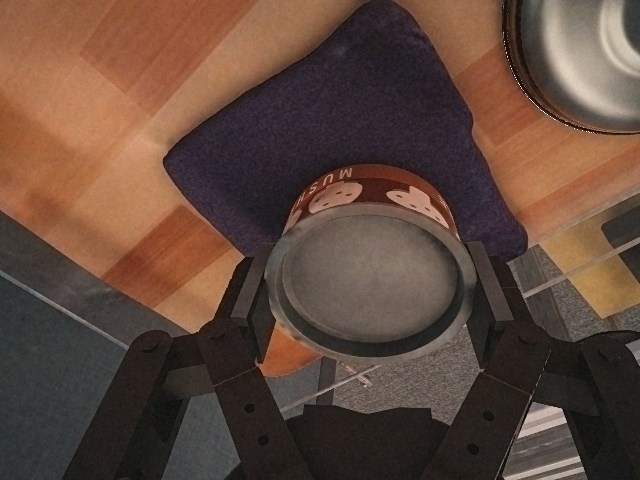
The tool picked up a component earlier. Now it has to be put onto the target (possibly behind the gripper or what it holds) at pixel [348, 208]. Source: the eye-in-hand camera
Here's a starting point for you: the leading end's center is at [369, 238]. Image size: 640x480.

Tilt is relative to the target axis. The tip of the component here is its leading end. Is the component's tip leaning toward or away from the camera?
It's leaning away from the camera.
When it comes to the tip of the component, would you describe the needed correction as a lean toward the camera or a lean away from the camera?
Toward
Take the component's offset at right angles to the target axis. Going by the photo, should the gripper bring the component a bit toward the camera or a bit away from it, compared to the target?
A bit toward the camera, 9 mm.
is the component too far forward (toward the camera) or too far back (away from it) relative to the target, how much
too far back, 9 mm
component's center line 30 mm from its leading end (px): [367, 292]
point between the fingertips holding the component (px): [368, 259]
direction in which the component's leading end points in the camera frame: [0.10, -0.57, 0.81]
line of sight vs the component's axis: 35.0°
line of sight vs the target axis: 35.3°
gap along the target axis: 5 mm
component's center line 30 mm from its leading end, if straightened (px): [368, 296]
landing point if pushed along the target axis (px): [369, 229]
